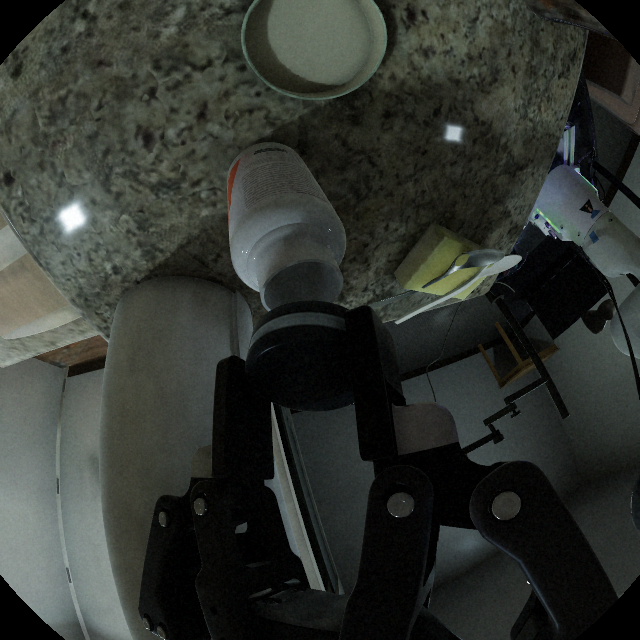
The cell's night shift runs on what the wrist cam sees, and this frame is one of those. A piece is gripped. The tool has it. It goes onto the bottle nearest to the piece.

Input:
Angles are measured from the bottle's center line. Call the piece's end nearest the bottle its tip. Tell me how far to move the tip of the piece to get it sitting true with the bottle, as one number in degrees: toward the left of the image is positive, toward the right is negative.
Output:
15°
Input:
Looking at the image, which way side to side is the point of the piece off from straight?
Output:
Right
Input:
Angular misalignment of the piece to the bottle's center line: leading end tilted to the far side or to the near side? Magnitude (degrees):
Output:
14° to the far side
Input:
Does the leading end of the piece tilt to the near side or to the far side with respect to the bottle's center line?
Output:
Far side
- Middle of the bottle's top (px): [303, 291]
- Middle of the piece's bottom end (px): [312, 346]
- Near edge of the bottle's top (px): [294, 261]
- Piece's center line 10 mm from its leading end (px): [311, 371]
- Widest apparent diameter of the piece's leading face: 121 px
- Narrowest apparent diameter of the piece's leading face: 82 px
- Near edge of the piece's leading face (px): [301, 299]
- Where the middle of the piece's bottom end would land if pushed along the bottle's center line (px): [297, 296]
